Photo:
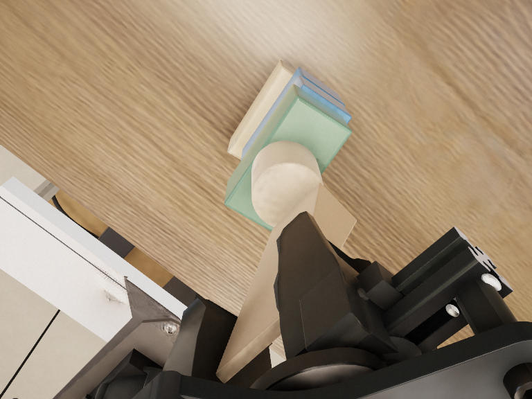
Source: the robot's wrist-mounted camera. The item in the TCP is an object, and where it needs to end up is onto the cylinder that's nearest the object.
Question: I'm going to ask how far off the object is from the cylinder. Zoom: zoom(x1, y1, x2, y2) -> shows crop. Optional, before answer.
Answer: zoom(160, 79, 480, 399)
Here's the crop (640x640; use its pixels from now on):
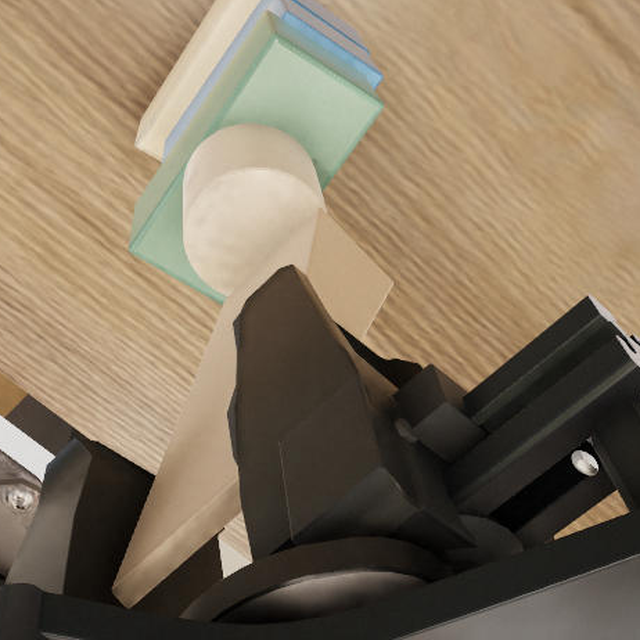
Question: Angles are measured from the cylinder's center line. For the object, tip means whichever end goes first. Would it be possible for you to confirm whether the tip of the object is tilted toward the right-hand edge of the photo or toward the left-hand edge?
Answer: It is tilted toward the right-hand edge.
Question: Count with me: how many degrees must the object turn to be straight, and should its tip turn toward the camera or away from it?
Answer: 10.5 degrees, toward the camera.
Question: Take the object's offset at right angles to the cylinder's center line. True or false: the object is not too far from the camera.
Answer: False
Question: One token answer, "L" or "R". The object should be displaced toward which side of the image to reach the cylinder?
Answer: L
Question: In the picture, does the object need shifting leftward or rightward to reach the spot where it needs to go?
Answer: It needs shifting leftward.
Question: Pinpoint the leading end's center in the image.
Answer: (305, 287)
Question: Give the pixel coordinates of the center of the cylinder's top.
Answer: (257, 237)
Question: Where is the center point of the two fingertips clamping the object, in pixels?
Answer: (223, 406)
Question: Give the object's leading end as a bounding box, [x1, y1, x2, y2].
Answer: [224, 205, 390, 364]
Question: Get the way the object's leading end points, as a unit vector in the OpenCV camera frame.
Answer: [0.23, -0.24, 0.94]
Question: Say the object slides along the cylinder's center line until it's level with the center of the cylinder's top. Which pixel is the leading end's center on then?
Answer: (302, 274)
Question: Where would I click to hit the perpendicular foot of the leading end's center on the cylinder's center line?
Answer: (259, 249)
